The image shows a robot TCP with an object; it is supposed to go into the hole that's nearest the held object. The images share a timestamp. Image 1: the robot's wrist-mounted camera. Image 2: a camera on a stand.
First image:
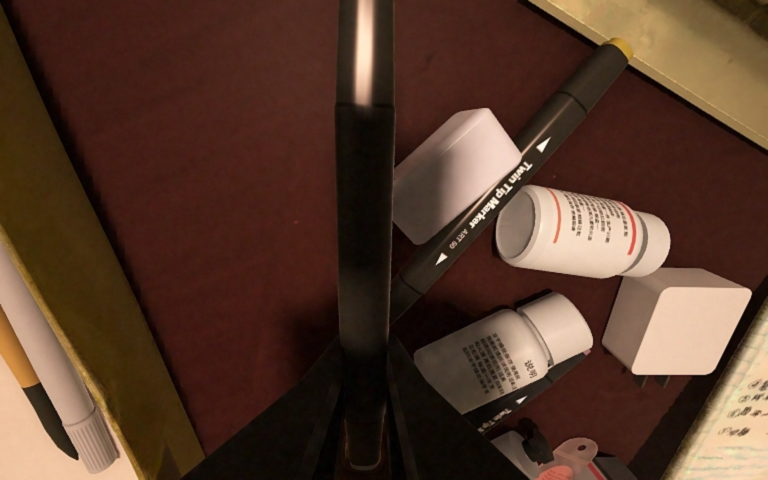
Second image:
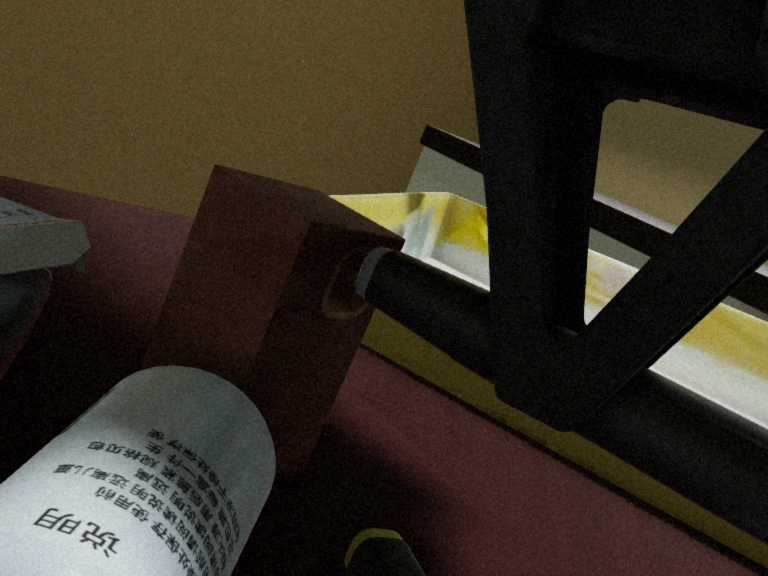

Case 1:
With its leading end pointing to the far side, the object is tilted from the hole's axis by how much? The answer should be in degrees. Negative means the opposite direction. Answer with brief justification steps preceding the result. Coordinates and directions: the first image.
Leading end at [364, 456]
50 mm back along its center line: [365, 348]
If it were straight, that would be at [380, 346]
The difference has a component of 3.3 px to the near side
At about 2.02 px/mm, that's 3.3 / 2.02 = 1.6 mm
Its tail end leans asin(1.6 / 50) = 2° that way, so its leading end points to the far side
So: 2
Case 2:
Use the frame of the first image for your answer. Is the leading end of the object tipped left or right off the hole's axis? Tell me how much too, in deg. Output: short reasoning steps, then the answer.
Leading end at [364, 456]
50 mm back along its center line: [365, 348]
If it were straight, that would be at [380, 346]
The difference has a component of 14.6 px left
At about 3.1 px/mm, that's 14.6 / 3.1 = 4.7 mm
Its tail end leans asin(4.7 / 50) = 5° that way, so its leading end points right
So: Right, 5°
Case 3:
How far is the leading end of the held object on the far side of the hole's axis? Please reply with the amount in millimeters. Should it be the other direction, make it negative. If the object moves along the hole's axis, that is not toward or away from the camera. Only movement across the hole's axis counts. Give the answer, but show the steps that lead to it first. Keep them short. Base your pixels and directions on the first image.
The first image: leading end at [364, 456], hole at [363, 450]
The second image: leading end at [372, 270], hole at [354, 283]
Let g be the gap along the axis, d the offset away from the first image's camera, and s the offset to the right in the first image
s ≈ 0.8 mm
In the first image it looks -1.8 mm out along the axis: 0.6 g + 0.8 d = -1.8
In the second image it looks -4.3 mm across the axis (down is positive): 0.98 d + 0.2 s = -4.3
Solving: g = 3.1 mm, d = -4.6 mm
So: -4.6
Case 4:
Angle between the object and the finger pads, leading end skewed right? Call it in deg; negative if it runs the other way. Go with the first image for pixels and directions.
0
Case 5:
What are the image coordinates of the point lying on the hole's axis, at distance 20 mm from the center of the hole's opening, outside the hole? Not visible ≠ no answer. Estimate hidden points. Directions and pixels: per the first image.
[368, 411]
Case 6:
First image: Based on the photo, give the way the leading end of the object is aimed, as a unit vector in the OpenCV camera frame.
[-0.03, 0.93, 0.36]
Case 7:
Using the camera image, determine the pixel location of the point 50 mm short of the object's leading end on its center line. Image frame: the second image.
[592, 390]
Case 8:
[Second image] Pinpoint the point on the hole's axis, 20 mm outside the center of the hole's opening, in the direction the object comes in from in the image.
[425, 328]
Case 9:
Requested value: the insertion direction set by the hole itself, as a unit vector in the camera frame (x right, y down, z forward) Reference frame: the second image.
[-0.72, -0.45, 0.53]
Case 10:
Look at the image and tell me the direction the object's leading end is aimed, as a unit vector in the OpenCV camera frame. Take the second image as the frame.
[-0.78, -0.43, 0.45]
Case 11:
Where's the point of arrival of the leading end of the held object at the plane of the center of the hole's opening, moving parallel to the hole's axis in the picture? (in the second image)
[362, 263]
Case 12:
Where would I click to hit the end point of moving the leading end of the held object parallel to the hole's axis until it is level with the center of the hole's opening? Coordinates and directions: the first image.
[363, 462]
